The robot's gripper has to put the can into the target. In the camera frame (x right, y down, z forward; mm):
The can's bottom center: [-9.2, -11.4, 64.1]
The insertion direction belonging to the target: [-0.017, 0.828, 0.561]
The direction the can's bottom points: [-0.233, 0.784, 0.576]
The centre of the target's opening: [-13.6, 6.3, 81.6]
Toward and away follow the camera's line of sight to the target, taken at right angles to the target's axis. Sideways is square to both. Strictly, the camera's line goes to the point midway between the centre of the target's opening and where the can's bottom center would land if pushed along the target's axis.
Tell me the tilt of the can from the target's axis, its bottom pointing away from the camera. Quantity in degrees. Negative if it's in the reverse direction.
+4

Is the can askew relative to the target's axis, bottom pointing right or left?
left

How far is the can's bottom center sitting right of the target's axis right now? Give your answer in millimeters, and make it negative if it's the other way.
+3

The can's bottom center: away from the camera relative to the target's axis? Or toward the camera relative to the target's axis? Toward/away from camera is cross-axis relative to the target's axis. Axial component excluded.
toward
